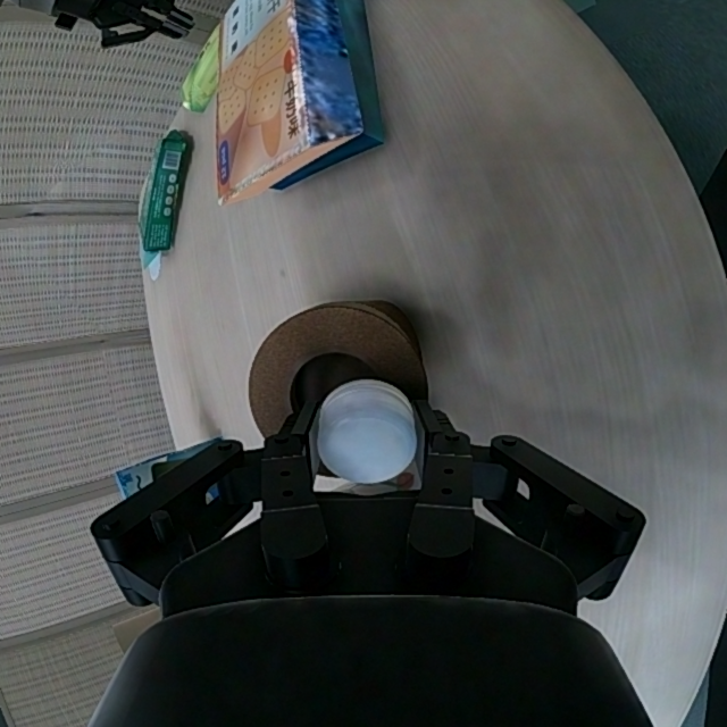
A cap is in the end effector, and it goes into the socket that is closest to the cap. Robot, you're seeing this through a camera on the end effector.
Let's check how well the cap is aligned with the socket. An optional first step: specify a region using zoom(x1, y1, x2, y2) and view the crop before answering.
zoom(240, 270, 510, 540)
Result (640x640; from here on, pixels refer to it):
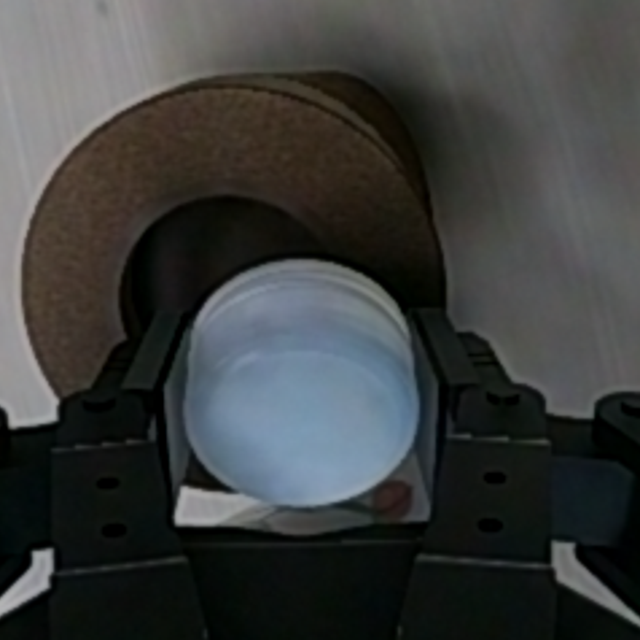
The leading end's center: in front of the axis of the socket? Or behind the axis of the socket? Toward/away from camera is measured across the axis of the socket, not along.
Behind
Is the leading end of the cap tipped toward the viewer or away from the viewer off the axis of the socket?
Toward
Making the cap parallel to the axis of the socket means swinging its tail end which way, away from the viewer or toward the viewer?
Toward
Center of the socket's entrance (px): (228, 306)
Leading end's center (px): (300, 356)
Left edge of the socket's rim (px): (119, 288)
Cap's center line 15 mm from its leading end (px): (301, 407)
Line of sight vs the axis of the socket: 20 deg
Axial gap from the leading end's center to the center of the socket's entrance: 8.9 mm
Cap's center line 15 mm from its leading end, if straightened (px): (299, 390)
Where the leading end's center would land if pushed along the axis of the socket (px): (300, 338)
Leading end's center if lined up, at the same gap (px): (224, 321)
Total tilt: 13 deg
